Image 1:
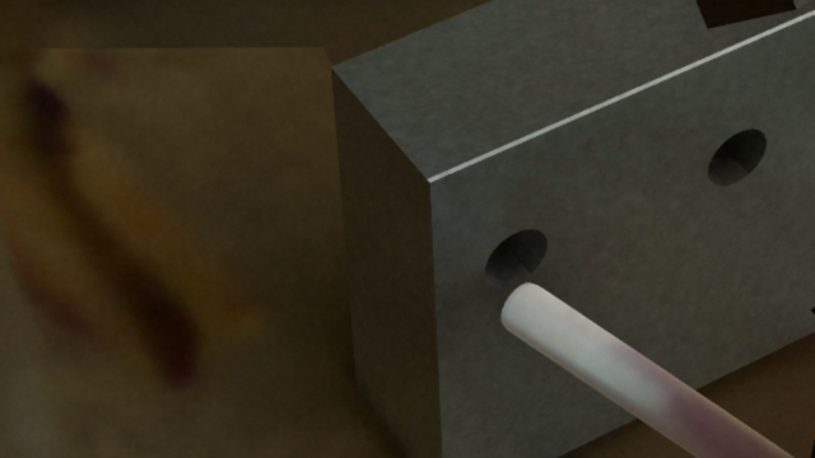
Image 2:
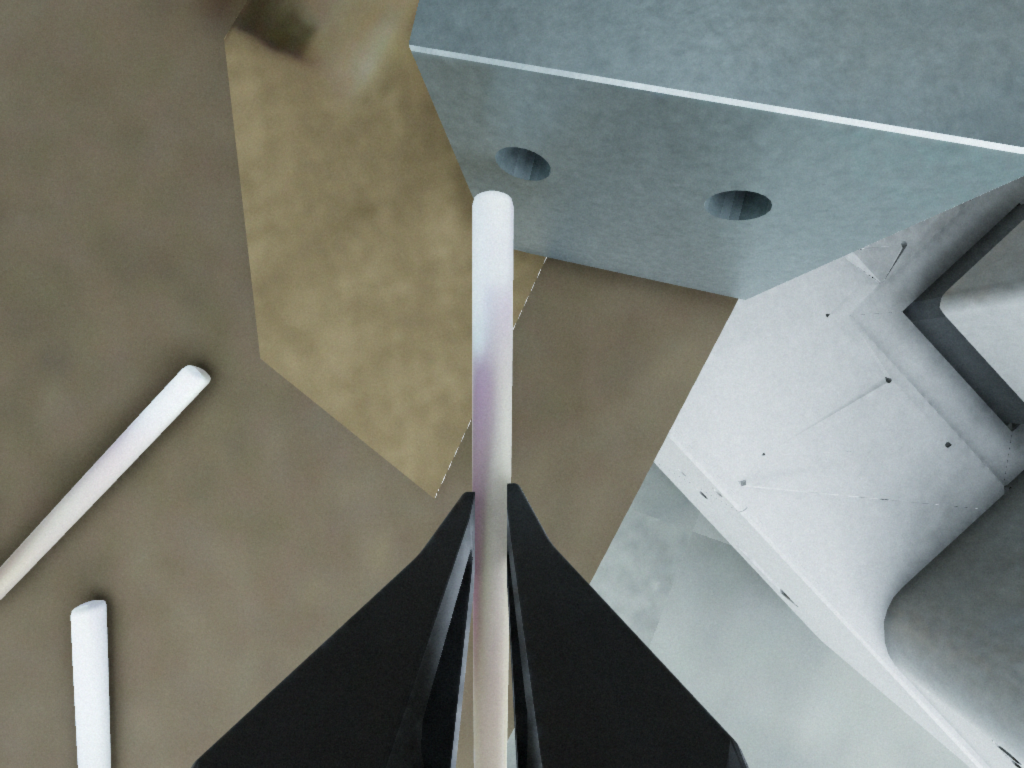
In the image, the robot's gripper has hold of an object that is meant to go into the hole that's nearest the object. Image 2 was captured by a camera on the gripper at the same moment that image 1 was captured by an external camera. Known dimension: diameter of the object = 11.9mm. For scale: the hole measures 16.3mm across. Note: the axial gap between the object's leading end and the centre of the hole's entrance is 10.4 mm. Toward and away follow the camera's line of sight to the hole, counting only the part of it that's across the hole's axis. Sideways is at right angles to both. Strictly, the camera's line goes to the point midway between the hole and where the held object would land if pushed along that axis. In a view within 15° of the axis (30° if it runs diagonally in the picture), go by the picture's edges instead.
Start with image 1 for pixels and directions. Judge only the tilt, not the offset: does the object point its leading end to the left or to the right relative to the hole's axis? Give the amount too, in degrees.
14° left
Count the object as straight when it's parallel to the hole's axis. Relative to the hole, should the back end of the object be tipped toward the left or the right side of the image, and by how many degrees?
Toward the left side, 14 degrees
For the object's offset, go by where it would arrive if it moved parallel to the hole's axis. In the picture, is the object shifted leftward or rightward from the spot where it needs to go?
It's shifted leftward.
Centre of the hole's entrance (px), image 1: [516, 258]
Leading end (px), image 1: [515, 303]
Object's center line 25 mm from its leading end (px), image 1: [600, 359]
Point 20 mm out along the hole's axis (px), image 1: [565, 314]
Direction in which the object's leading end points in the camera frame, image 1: [-0.70, -0.47, 0.54]
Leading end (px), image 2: [492, 198]
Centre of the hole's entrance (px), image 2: [523, 164]
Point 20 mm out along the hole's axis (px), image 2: [506, 233]
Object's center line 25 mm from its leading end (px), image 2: [492, 283]
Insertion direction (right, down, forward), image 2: [0.24, -0.97, -0.02]
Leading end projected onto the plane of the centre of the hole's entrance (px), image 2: [501, 163]
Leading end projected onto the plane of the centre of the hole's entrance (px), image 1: [491, 273]
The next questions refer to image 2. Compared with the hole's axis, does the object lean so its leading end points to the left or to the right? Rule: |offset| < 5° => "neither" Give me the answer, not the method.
Left
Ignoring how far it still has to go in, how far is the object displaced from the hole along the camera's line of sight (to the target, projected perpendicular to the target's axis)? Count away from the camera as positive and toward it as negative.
+2.8 mm
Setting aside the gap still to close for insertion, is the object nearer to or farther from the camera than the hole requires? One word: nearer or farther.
farther
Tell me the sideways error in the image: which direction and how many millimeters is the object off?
Left, 6.1 mm
